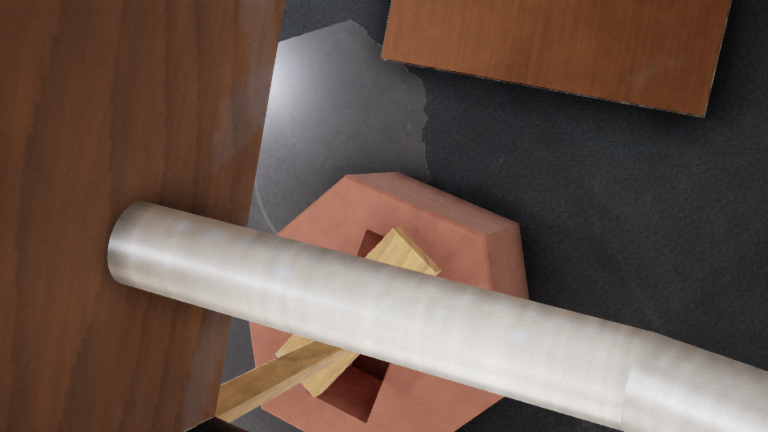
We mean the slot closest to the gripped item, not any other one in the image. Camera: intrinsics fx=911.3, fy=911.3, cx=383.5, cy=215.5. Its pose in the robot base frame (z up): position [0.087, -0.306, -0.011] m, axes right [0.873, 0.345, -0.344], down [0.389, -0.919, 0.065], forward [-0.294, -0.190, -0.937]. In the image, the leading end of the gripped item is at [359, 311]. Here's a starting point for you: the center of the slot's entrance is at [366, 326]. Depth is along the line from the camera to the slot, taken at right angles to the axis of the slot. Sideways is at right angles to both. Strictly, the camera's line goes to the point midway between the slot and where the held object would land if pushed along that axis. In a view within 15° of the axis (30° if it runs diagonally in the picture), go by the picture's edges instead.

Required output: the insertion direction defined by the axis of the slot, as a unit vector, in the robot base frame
[0.00, 0.00, -1.00]
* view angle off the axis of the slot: 24 degrees
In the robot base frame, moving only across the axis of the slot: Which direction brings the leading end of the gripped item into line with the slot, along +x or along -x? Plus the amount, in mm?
2 mm -x
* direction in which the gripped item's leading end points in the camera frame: [0.32, -0.06, 0.95]
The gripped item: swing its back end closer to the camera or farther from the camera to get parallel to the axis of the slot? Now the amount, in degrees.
2 degrees farther
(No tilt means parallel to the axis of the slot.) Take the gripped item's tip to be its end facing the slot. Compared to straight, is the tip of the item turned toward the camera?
No
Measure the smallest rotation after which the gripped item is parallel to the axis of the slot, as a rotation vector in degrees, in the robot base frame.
[1, -1, 0]
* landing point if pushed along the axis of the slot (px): [385, 299]
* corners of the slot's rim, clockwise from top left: [366, 228], [430, 257], [366, 423], [306, 391]
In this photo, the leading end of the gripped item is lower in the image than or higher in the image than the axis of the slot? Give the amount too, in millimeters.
4 mm higher
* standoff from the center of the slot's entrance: 18 mm
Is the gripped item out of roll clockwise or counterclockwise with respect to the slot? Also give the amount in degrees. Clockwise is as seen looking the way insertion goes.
22 degrees clockwise
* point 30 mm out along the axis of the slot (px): [320, 349]
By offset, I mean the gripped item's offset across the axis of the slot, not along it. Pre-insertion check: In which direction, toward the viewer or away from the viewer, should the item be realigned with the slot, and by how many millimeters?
Away from the viewer, 8 mm
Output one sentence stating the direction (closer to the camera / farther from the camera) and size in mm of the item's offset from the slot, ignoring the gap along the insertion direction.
The item is 8 mm closer to the camera.
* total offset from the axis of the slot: 9 mm
